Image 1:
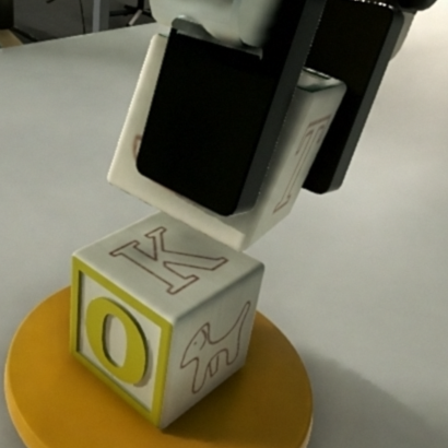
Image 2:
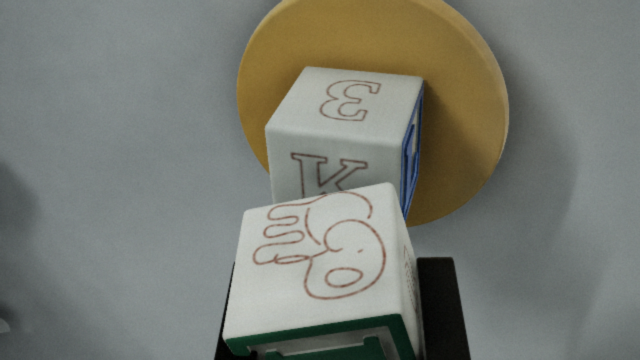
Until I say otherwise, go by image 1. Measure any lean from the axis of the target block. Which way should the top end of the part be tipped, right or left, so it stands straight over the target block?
It should be tipped left.
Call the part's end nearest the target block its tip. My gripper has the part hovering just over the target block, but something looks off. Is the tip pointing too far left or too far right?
Too far left.
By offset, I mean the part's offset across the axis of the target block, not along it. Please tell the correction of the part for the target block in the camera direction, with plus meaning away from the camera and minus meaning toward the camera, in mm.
-2 mm
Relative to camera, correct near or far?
Near
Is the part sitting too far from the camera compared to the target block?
Yes
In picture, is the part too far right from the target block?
Yes
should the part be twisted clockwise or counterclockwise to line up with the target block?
clockwise
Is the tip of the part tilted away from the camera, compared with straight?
No
